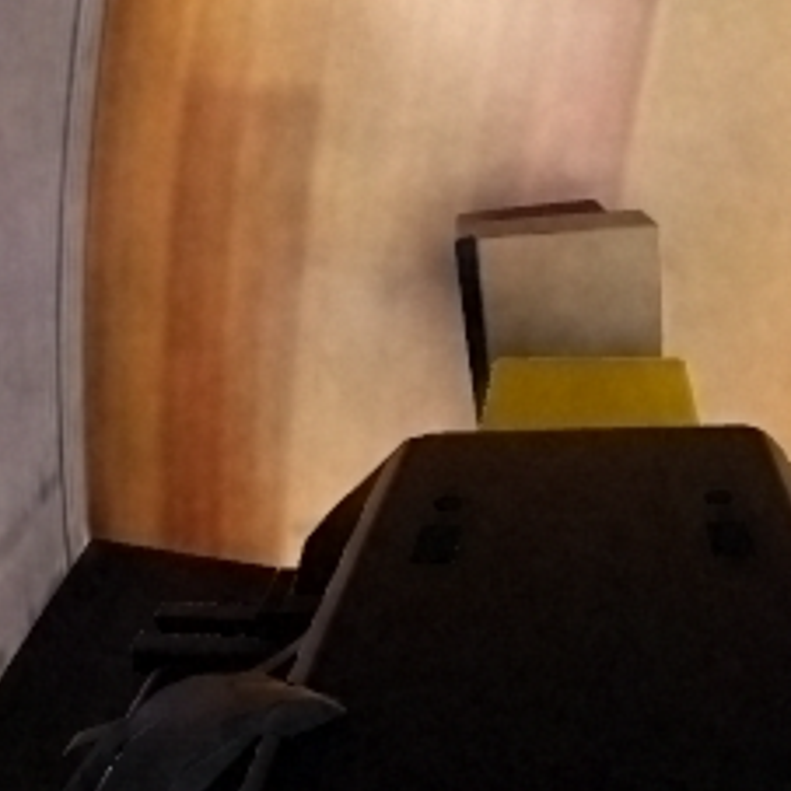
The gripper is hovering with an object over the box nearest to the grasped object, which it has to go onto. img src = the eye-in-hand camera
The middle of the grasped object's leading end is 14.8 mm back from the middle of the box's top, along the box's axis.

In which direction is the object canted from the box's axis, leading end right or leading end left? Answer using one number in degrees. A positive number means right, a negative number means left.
9
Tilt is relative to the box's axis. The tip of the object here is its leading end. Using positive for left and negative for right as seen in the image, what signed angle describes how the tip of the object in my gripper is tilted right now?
-9°
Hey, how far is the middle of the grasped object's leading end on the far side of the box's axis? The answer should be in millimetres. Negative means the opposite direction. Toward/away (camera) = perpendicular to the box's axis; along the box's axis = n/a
0.1
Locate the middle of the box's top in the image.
(579, 410)
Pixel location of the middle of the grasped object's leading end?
(590, 446)
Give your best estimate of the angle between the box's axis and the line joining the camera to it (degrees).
22°
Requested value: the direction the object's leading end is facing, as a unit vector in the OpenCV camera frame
[-0.03, -0.50, 0.87]
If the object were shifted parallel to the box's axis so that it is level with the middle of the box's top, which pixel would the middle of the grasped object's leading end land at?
(578, 411)
